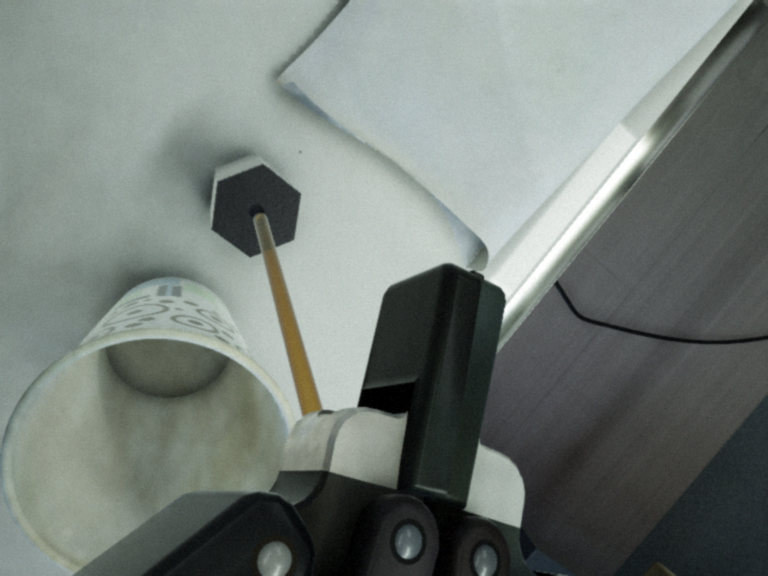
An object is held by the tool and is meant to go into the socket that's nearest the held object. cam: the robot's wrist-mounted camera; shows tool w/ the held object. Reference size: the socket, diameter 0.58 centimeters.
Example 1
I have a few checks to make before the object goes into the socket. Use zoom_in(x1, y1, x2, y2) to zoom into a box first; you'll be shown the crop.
zoom_in(200, 160, 300, 260)
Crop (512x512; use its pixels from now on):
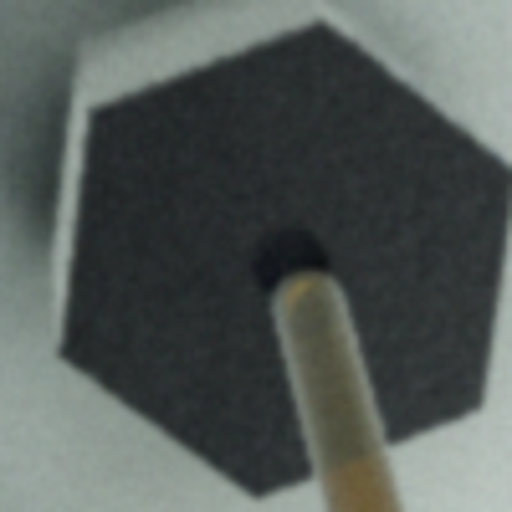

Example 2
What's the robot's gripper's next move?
Swing the object's back end 12 degrees toward the top of the picture, pivoting on its leading end. Shift the object 0.8 mm right and 2.6 mm toward the bottom of the picture. Then slide it straight in.
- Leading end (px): (307, 298)
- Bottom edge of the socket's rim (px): (292, 302)
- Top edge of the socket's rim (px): (288, 226)
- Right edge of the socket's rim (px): (329, 262)
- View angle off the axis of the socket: 10 degrees
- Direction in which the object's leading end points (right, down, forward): [-0.26, -0.46, 0.85]
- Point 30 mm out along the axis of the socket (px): (321, 337)
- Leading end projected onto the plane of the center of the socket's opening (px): (278, 231)
